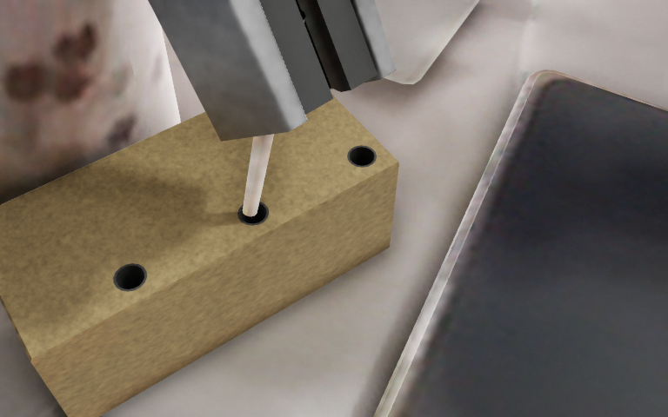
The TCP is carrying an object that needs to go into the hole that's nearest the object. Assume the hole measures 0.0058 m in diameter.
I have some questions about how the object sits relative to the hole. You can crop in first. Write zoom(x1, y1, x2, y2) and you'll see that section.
zoom(190, 130, 330, 270)
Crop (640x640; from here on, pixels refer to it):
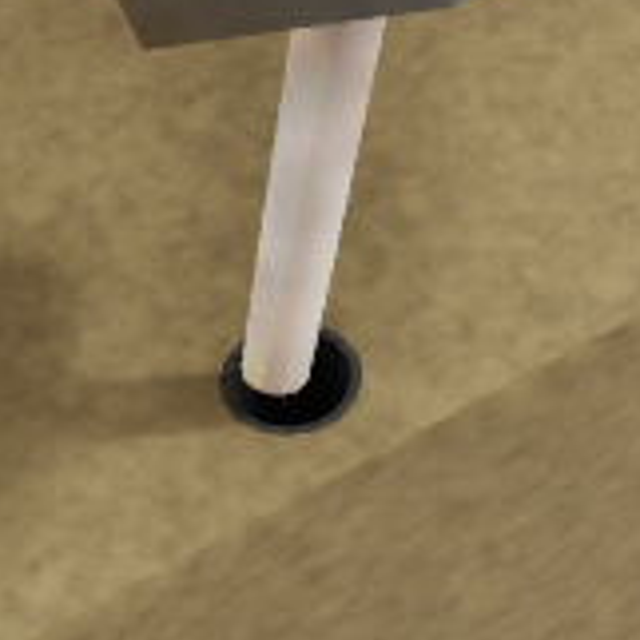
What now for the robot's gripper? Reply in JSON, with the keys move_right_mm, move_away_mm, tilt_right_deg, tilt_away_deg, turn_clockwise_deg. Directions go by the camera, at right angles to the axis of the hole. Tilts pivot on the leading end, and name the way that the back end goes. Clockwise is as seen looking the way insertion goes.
{"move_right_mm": 0.7, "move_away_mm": 0.5, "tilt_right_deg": -12, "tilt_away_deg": -10, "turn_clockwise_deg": 0}
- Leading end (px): (275, 372)
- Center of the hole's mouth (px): (291, 378)
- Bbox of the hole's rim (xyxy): [230, 331, 351, 426]
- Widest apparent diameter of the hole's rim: 122 px
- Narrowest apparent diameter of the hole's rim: 94 px
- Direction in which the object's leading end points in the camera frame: [-0.19, 0.75, 0.64]
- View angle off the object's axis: 49°
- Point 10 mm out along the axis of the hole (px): (274, 247)
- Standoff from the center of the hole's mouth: 1 mm
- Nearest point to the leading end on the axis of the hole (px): (289, 362)
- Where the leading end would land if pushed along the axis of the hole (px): (277, 388)
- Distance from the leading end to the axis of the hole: 1 mm
